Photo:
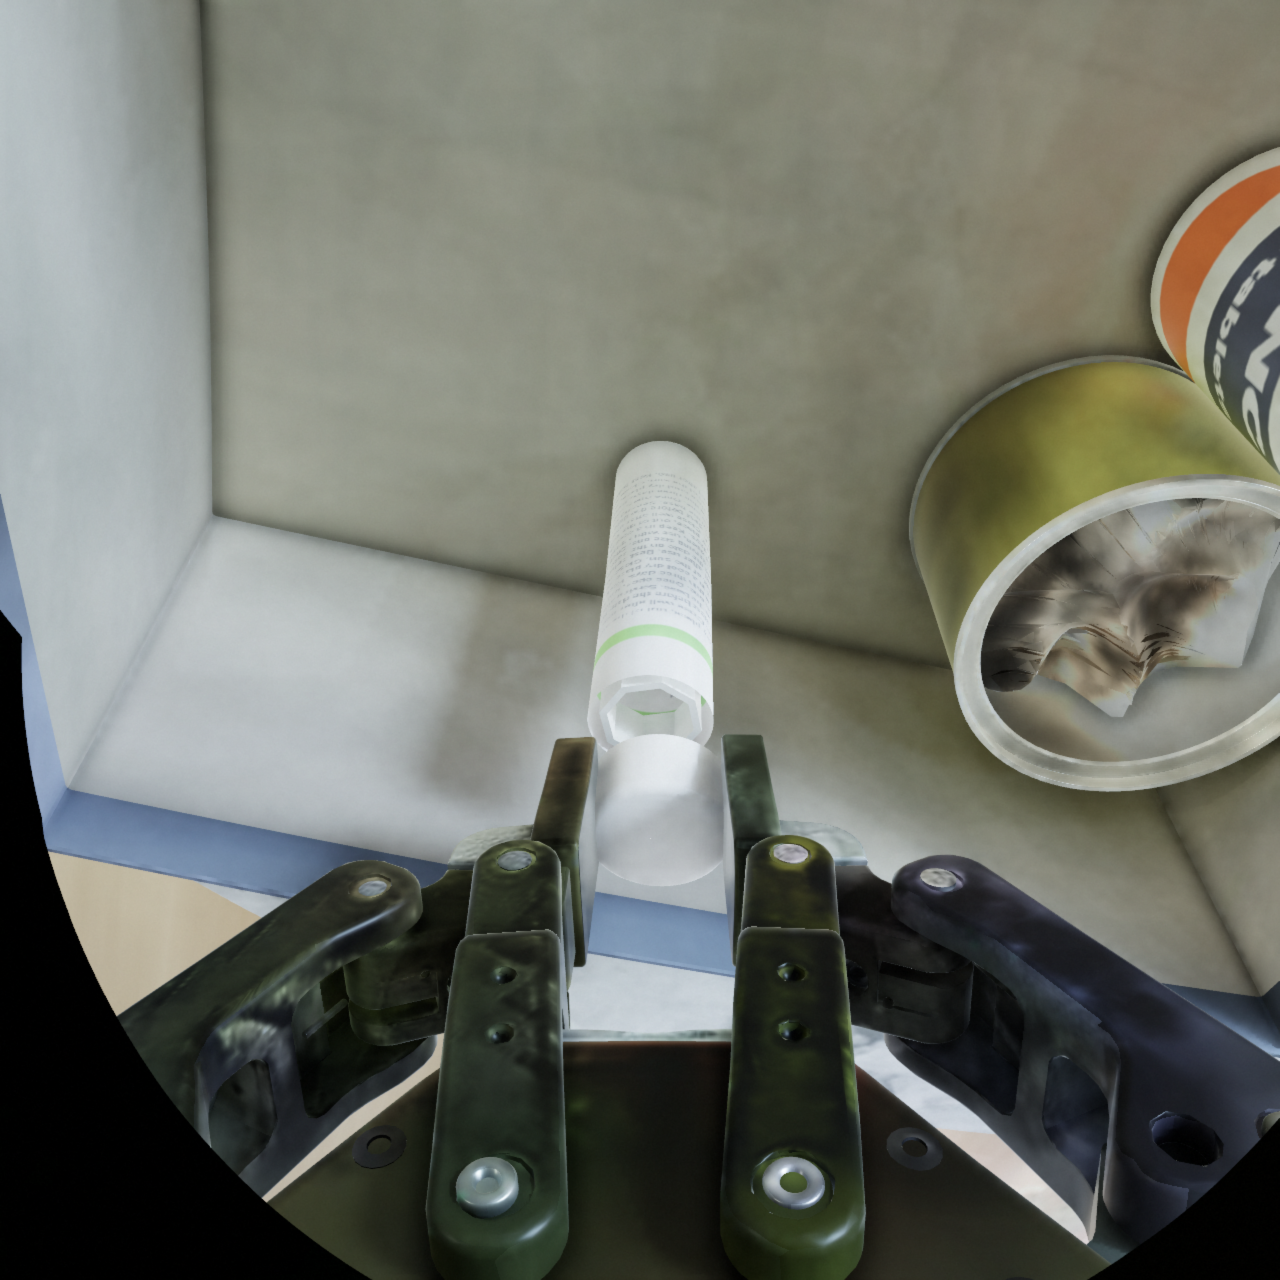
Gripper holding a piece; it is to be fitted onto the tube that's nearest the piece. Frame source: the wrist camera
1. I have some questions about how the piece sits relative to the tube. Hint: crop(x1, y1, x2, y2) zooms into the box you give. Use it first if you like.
crop(500, 640, 810, 950)
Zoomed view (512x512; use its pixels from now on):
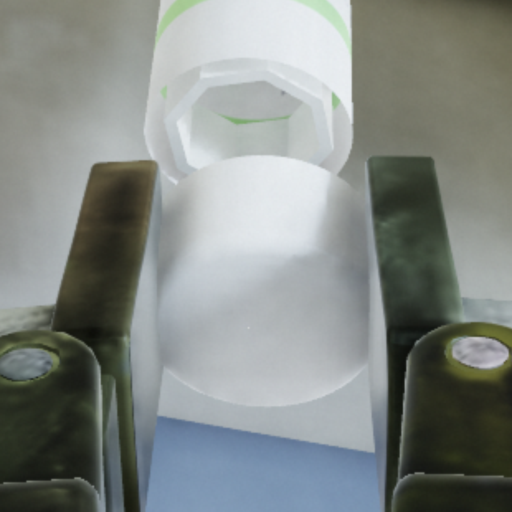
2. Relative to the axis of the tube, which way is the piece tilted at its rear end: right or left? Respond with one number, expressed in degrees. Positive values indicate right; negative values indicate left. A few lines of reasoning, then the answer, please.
Leading end at (265, 242)
10 mm back along its center line: (262, 304)
If it were straight, that would be at (263, 310)
The difference has a component of 1.4 px left
At about 9.66 px/mm, that's 1.4 / 9.66 = 0.1 mm
Its rear end leans asin(0.1 / 10) = 1° that way, so its leading end points right
Answer: -1
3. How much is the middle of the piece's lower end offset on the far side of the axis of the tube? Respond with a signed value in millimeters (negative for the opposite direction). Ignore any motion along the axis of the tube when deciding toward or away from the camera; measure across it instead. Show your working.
Leading end at (265, 242), tube at (248, 135)
Gap along the axis ≈ 15.3 mm
Pushed straight on, it lands at (267, 147)
Its miss has a component of 11.9 px away from the camera
Scale that way ≈ 6.58 px/mm
Offset = 11.9 / 6.58 = 1.8 mm
Answer: 1.8
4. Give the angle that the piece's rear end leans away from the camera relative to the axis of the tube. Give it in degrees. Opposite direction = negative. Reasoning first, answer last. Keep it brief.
Leading end at (265, 242)
10 mm back along its center line: (262, 304)
If it were straight, that would be at (263, 310)
The difference has a component of 5.8 px towards the camera
At about 6.75 px/mm, that's 5.8 / 6.75 = 0.9 mm
Its rear end leans asin(0.9 / 10) = 5° that way, so its leading end points away from the camera
Answer: -5
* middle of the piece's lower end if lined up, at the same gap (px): (245, 229)
